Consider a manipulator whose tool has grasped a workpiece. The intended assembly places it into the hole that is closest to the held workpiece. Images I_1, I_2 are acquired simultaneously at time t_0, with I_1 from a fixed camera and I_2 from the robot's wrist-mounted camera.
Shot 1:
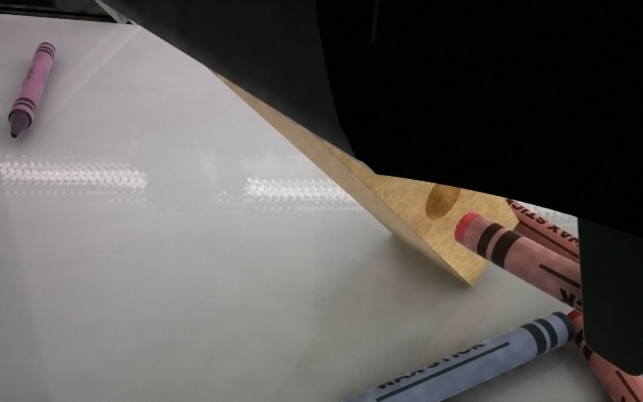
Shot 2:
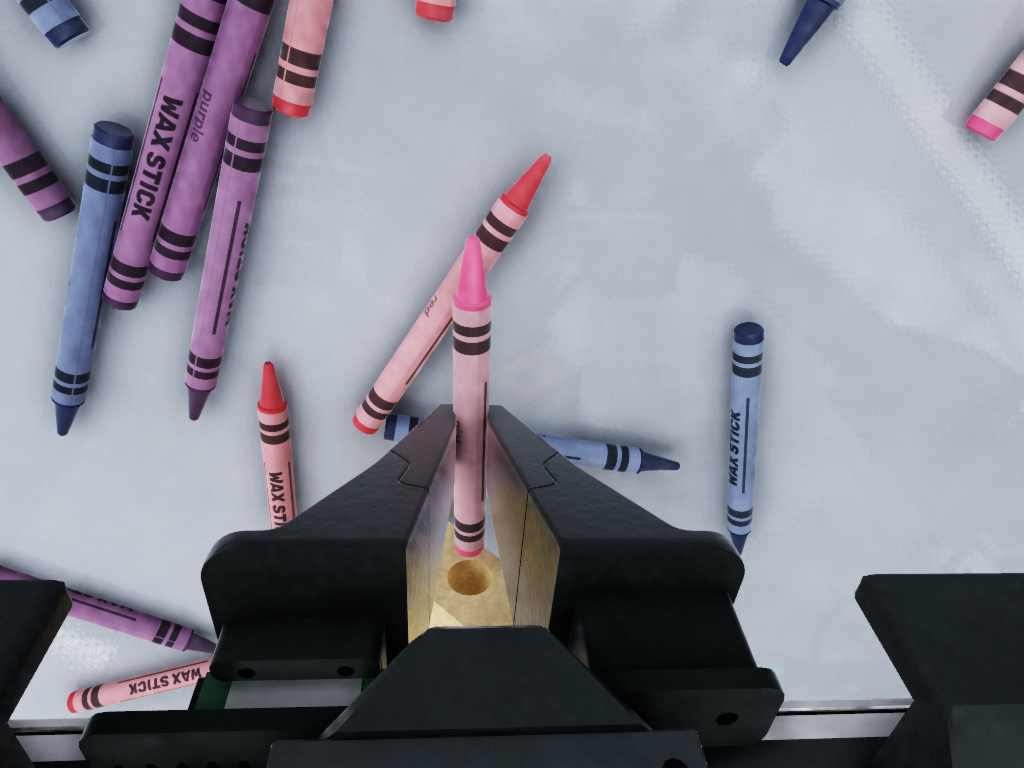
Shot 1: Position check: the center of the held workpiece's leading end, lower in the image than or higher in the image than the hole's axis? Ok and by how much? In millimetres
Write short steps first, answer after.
Leading end at (464, 226), hole at (444, 196)
Gap along the axis ≈ 7.1 mm
Pushed straight in, it lands at (441, 212)
Its miss has a component of 15.4 px toward the bottom of the picture
Scale that way ≈ 4.28 px/mm
Offset = 15.4 / 4.28 = 3.6 mm
=> 3.6 mm lower
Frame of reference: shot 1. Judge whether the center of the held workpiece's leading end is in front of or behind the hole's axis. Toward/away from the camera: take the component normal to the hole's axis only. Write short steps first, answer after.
Shot 1: leading end at (464, 226), hole at (444, 196)
Shot 2: leading end at (469, 547), hole at (469, 577)
Let g be the gap along the axis, d the offset away from shot 1's camera, and s the offset downward in shot 1
s ≈ 3.6 mm
In shot 1 it looks 7.5 mm out along the axis: 0.87 g + 0.5 d - 0.01 s = 7.5
In shot 2 it looks -0.3 mm across the axis (right is positive): -0.83 d + 0.56 s = -0.3
Solving: g = 7.1 mm, d = 2.8 mm
=> Behind
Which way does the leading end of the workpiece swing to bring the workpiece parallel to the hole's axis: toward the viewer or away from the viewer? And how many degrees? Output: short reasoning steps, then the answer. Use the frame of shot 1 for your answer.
Leading end at (464, 226)
20 mm back along its center line: (540, 267)
If it were straight, that would be at (538, 272)
The difference has a component of 0.9 px toward the viewer
At about 1.69 px/mm, that's 0.9 / 1.69 = 0.5 mm
Its rear end leans asin(0.5 / 20) = 1° that way, so its leading end points away from the viewer
=> 1° toward
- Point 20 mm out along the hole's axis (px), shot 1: (515, 238)
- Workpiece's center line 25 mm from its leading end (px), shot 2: (470, 483)
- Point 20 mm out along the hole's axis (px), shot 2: (471, 525)
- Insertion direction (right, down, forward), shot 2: [-0.05, 0.83, 0.55]
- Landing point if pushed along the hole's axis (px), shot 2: (468, 564)
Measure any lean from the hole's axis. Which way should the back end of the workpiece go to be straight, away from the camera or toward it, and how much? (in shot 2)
Away from the camera, 3 degrees.
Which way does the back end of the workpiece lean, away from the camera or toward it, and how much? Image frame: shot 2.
Toward the camera, 3 degrees.
